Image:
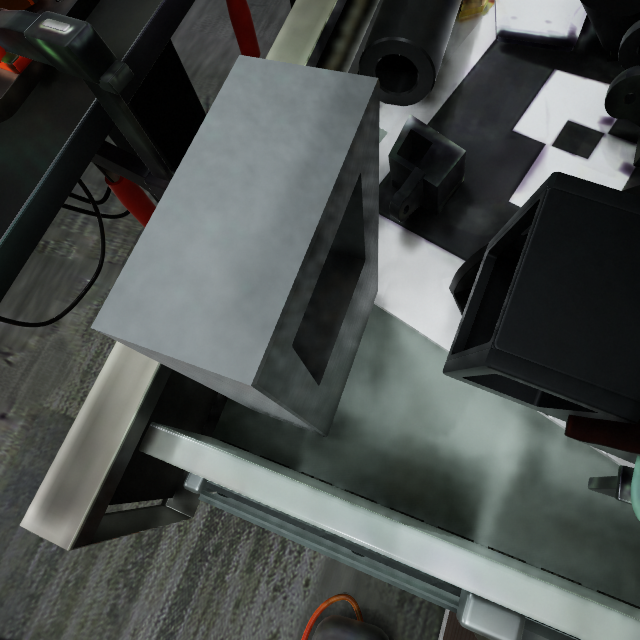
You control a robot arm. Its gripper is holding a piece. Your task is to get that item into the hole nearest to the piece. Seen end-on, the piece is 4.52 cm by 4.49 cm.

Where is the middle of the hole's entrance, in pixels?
[337, 292]
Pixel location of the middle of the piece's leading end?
[487, 289]
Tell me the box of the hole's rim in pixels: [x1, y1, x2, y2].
[291, 170, 365, 386]
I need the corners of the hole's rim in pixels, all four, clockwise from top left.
[361, 170], [365, 260], [319, 386], [291, 345]
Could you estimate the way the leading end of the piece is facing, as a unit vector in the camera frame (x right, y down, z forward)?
[-0.92, -0.36, 0.13]
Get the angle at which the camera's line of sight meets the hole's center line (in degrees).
78.1
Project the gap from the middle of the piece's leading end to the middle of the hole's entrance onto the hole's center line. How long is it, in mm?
38.2 mm
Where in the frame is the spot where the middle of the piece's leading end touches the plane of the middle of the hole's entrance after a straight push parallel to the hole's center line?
[347, 251]
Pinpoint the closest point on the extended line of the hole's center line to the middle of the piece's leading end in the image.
[472, 332]
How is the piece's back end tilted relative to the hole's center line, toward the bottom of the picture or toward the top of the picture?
down
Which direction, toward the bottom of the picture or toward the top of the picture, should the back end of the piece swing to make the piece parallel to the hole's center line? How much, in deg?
4.5° up
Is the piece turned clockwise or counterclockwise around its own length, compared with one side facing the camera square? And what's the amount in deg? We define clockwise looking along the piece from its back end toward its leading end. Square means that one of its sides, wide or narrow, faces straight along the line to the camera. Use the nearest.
18.1° clockwise
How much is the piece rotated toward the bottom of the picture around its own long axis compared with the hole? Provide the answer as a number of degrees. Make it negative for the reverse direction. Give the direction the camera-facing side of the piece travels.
9.0
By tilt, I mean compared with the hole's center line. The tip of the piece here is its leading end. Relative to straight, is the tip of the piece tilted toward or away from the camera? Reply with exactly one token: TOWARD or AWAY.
TOWARD
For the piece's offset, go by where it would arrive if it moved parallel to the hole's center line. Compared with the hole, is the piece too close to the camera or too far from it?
Too close
